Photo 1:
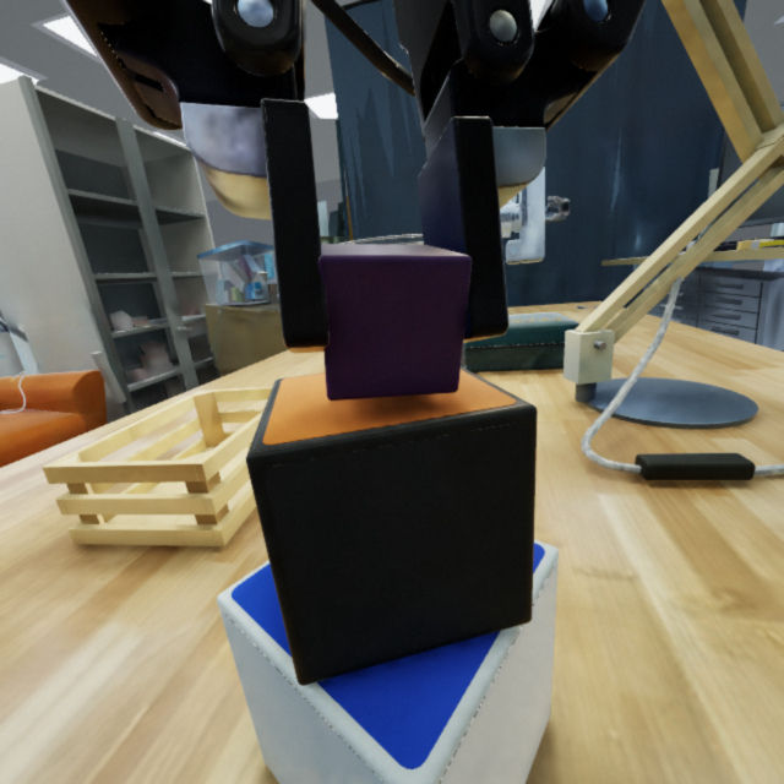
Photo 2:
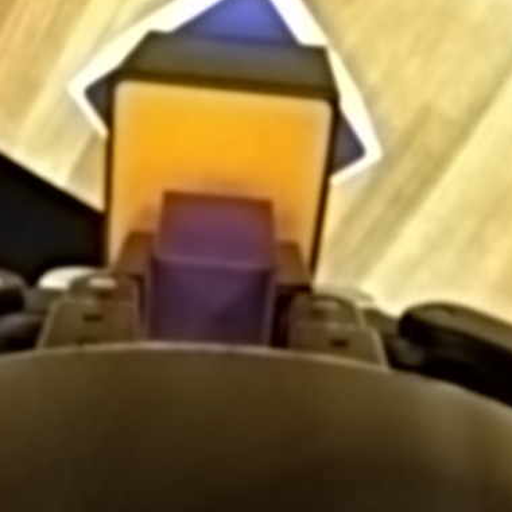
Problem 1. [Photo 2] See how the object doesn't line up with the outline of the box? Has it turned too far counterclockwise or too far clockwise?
clockwise
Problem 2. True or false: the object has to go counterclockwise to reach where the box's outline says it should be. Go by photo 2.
True.
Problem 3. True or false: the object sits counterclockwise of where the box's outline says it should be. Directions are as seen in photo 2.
False.
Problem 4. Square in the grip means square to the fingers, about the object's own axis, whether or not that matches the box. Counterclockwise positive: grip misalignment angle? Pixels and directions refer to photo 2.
-2°
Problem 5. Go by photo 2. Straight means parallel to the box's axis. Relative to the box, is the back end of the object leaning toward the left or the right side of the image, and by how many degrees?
Toward the right side, 5 degrees
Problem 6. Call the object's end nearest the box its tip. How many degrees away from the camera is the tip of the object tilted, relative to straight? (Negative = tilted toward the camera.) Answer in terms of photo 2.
-9°
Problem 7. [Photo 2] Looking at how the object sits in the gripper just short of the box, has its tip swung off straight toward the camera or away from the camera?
Its tip has swung 9° toward the camera.
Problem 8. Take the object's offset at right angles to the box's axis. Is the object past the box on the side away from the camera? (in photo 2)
Yes
